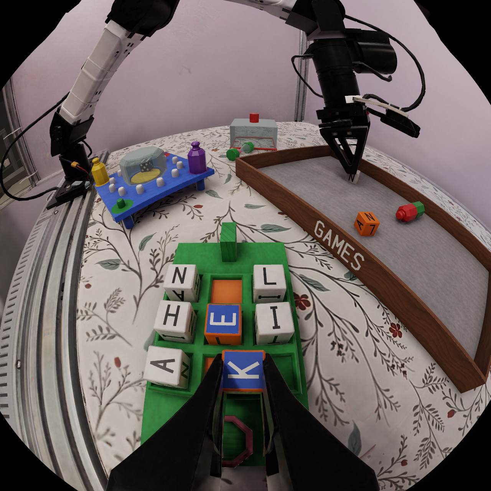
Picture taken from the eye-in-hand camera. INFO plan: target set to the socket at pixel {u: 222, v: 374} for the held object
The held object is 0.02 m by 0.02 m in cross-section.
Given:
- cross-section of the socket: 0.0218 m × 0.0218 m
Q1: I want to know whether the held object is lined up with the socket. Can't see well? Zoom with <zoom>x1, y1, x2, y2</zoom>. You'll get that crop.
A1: <zoom>180, 310, 310, 440</zoom>
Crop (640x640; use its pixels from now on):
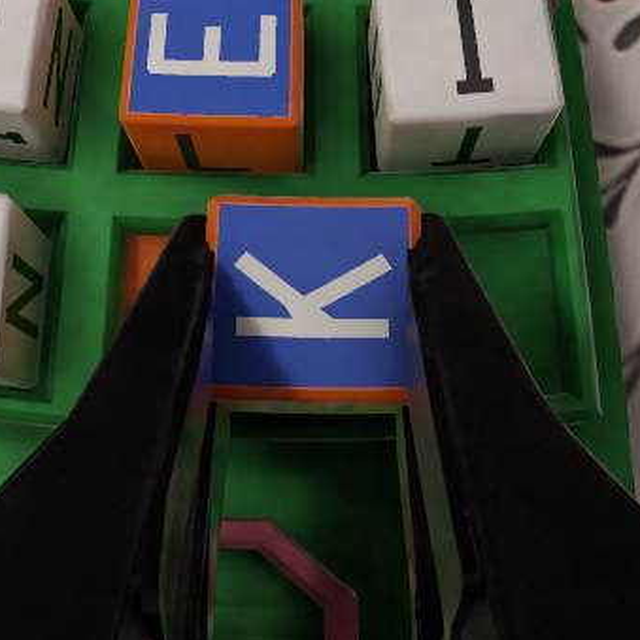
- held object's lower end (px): x=311, y=327
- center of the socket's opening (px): x=210, y=315
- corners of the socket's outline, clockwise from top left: x=115, y=217, x=313, y=222, x=314, y=414, x=102, y=406
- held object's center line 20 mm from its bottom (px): x=312, y=295
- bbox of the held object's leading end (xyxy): [214, 239, 406, 413]
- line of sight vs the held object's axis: 9°
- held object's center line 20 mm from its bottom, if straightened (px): x=310, y=295
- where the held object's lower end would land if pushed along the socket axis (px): x=312, y=333
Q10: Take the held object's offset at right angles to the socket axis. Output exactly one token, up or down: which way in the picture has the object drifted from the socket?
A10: down
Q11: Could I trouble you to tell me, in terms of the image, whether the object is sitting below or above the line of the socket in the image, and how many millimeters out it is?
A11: Below, 1.9 mm
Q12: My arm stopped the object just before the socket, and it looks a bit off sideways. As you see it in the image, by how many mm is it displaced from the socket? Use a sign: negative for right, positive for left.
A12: -11.5 mm
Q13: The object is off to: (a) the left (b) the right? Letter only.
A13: b
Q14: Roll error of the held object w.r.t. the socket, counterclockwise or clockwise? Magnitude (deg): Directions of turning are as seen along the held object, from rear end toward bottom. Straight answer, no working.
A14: clockwise, 1°
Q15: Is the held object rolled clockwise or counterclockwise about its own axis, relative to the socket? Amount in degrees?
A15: clockwise, 1°
